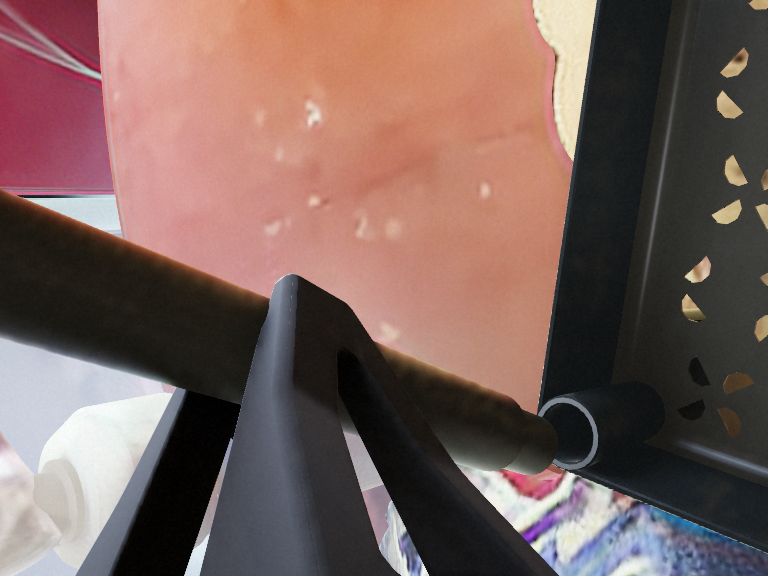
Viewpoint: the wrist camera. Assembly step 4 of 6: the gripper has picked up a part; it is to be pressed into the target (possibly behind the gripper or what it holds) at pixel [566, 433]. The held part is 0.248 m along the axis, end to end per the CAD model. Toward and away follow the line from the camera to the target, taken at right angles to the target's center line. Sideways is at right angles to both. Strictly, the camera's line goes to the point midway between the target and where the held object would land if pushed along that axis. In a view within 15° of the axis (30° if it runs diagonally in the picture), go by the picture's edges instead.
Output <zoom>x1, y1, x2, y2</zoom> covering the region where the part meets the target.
<zoom>430, 350, 650, 570</zoom>
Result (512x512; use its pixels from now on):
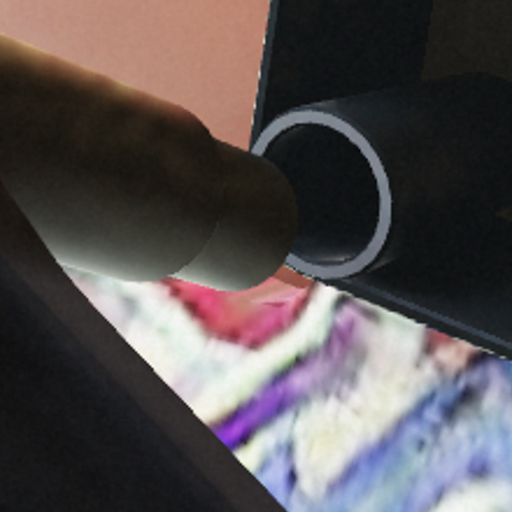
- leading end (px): (237, 222)
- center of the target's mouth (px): (317, 194)
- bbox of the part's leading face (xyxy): [177, 153, 300, 292]
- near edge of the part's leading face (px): (300, 206)
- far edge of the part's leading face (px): (177, 237)
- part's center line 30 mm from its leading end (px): (68, 164)
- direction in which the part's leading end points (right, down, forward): [0.61, 0.30, 0.73]
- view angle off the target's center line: 35°
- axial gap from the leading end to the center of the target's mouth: 13 mm
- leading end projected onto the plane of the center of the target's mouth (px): (313, 197)
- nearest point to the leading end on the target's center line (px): (241, 219)
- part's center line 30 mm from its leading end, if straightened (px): (37, 287)
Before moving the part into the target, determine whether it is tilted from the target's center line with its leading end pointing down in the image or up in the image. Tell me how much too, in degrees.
down, 18°
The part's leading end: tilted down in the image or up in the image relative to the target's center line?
down
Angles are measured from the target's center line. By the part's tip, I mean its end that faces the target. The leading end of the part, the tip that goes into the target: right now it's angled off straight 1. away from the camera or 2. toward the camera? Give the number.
1
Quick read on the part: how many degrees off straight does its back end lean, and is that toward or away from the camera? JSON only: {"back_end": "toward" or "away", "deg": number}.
{"back_end": "toward", "deg": 12}
